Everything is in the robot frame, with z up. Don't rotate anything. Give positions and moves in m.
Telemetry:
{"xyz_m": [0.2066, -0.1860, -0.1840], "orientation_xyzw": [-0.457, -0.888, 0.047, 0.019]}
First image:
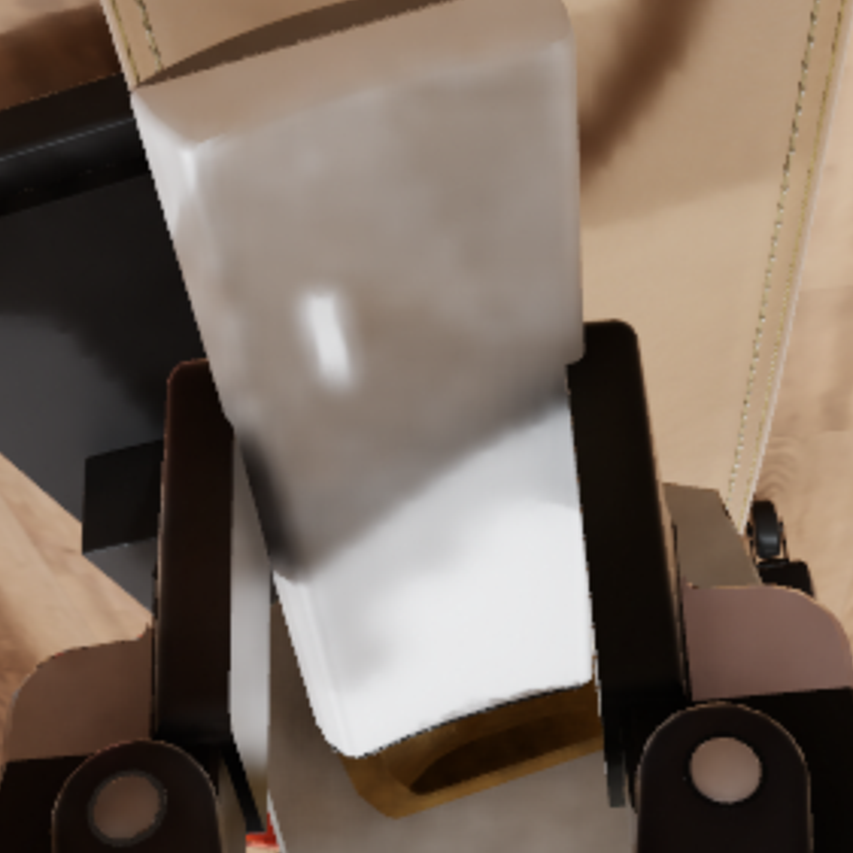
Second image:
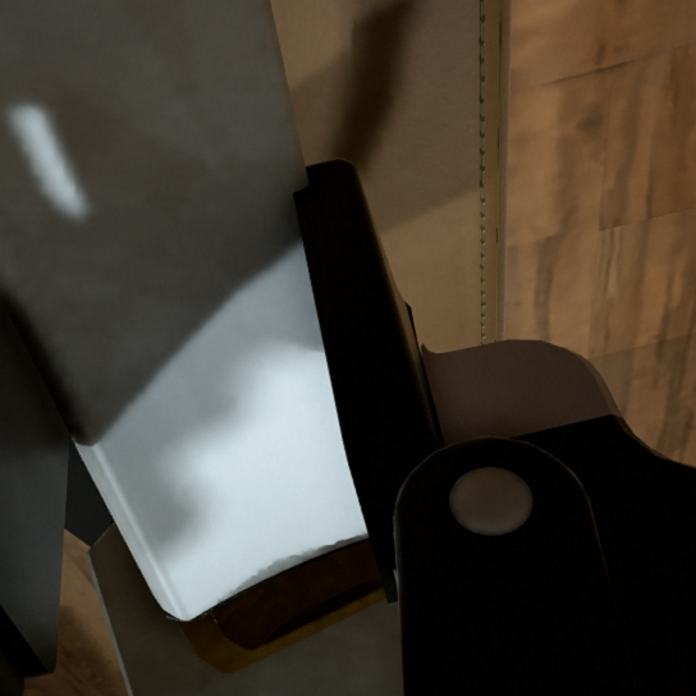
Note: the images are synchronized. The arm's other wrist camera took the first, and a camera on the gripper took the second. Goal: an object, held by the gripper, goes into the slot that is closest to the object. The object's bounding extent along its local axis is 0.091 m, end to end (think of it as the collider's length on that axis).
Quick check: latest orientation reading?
[-0.457, -0.888, 0.047, 0.019]
